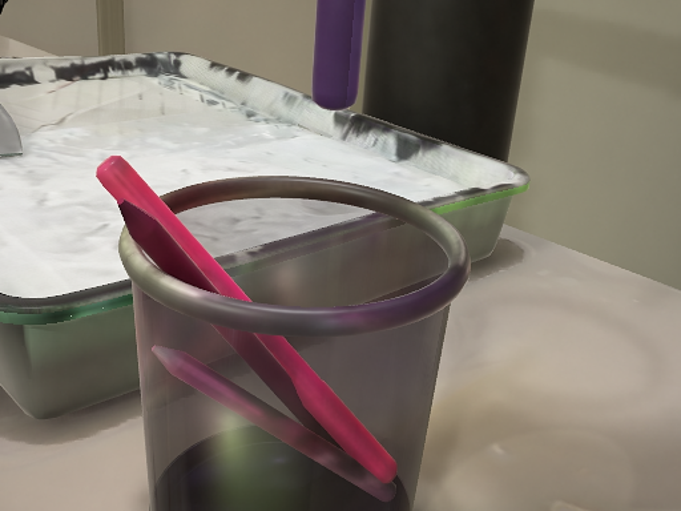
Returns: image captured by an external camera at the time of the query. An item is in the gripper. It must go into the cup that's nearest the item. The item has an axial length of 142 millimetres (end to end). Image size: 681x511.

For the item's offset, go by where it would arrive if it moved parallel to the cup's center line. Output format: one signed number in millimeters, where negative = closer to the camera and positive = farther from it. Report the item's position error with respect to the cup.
-3.9

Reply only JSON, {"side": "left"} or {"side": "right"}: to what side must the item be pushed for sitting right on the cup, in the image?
{"side": "left"}
